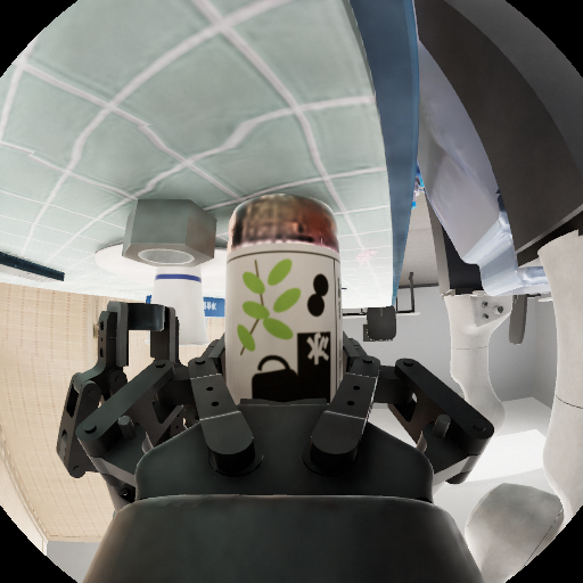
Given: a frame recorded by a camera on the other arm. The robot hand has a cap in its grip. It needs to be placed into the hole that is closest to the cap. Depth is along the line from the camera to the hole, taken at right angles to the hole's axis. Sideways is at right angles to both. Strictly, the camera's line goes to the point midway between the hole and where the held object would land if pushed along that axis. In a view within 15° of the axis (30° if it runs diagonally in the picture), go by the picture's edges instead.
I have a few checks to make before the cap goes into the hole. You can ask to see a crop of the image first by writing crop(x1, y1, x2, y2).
crop(90, 220, 220, 350)
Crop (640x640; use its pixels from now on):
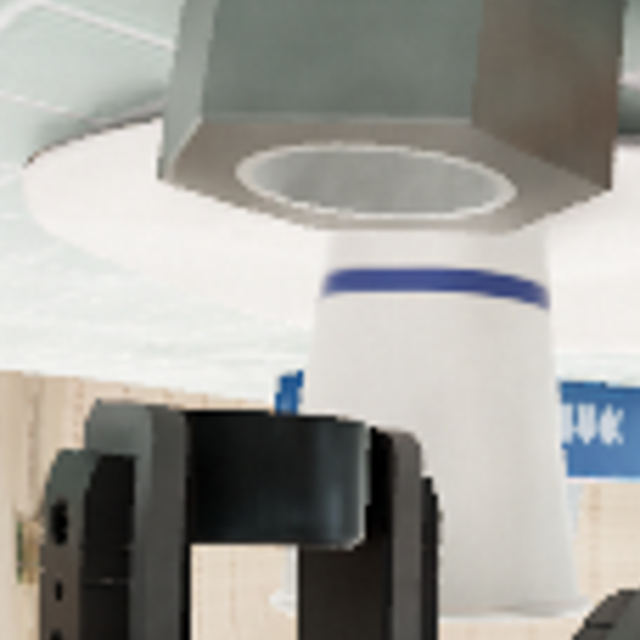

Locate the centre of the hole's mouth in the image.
(375, 185)

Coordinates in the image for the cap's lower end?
(258, 418)

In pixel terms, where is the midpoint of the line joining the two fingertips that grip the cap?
(254, 469)

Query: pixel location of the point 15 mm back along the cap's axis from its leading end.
(256, 532)

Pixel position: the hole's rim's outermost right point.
(498, 196)

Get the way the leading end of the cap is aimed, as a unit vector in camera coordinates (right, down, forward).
[-0.02, -0.99, 0.13]

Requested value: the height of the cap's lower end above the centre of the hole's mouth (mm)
27.3 mm

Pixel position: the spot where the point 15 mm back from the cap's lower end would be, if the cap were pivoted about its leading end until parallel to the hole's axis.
(255, 532)

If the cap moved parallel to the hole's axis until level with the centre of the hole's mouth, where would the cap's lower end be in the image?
(271, 215)

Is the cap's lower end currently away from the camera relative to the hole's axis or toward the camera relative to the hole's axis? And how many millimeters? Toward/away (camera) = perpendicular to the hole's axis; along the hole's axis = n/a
Can't tell exactly from this view: somewhere between 19.0 mm away and 31.0 mm away. I'd look again from closer, or from another side.
